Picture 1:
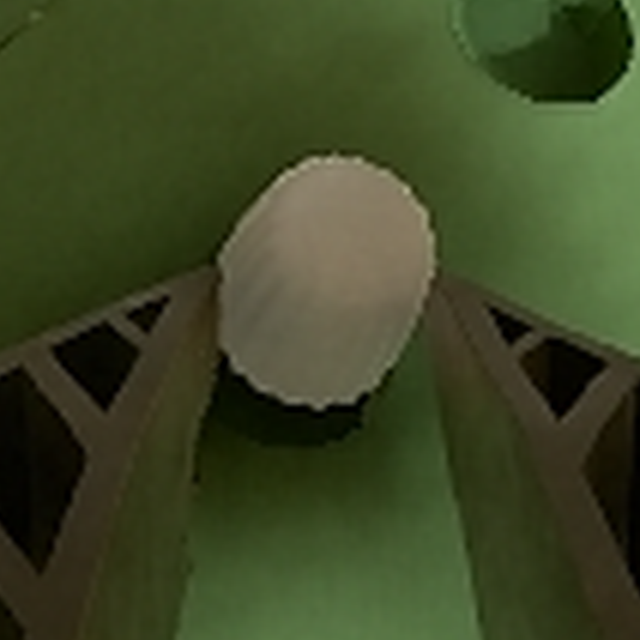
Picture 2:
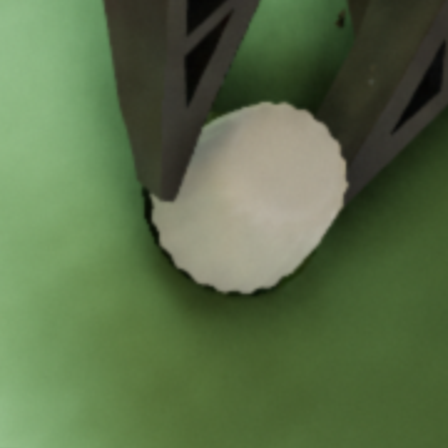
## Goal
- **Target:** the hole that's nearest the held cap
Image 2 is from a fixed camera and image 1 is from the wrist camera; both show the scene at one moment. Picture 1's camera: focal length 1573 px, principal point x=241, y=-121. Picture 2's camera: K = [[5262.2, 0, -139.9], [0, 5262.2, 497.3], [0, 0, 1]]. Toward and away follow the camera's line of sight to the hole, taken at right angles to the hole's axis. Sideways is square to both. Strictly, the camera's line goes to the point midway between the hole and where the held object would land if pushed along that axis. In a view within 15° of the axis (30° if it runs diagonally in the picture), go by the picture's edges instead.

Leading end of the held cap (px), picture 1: x=306, y=307
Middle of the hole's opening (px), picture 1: x=286, y=333
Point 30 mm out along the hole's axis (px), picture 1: x=395, y=152
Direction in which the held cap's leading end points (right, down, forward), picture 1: [-0.20, 0.61, 0.77]
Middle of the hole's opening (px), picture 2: x=233, y=203
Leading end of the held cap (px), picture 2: x=231, y=210
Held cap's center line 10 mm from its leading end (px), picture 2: x=270, y=178
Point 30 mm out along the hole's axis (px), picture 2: x=354, y=98
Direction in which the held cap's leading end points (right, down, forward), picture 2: [-0.28, 0.23, 0.93]
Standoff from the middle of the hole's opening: 2.1 mm
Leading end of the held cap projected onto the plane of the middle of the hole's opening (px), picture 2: x=223, y=217
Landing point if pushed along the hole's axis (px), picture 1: x=300, y=317

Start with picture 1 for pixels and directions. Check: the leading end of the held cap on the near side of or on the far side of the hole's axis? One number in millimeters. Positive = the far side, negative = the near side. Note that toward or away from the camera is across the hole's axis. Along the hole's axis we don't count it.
+1.7

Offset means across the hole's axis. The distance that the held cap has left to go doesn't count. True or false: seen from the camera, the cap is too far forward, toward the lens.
False

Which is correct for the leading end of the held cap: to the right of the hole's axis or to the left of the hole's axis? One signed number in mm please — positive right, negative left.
+0.3

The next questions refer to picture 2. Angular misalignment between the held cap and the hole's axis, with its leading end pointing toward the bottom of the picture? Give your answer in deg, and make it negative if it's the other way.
-0.9
